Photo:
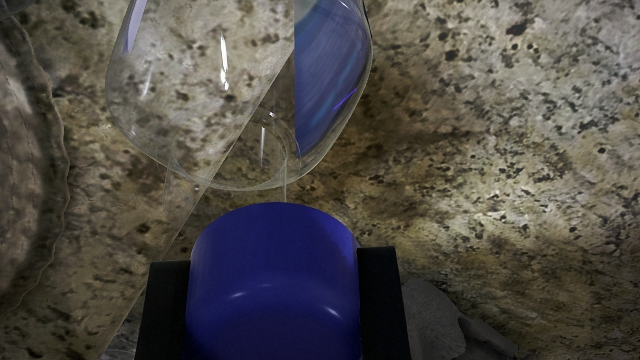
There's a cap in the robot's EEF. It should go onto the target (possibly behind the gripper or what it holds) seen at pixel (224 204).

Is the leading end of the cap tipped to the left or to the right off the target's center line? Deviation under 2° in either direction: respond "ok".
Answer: ok

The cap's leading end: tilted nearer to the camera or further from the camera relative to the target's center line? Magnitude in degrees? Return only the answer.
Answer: 0.8° further

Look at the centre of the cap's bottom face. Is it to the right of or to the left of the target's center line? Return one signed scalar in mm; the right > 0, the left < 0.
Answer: 10.8

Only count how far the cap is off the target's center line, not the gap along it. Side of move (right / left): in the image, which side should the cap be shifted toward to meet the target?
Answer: Left

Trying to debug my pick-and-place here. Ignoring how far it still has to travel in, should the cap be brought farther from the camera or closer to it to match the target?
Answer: Farther

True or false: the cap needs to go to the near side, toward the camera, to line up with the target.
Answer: False
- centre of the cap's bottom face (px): (277, 265)
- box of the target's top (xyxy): [161, 155, 286, 248]
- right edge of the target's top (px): (286, 208)
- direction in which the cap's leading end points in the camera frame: [-0.03, -0.63, 0.77]
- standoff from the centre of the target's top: 20.8 mm
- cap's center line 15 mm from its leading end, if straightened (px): (275, 330)
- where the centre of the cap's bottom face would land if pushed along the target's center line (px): (278, 190)
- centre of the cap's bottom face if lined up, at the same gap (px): (216, 279)
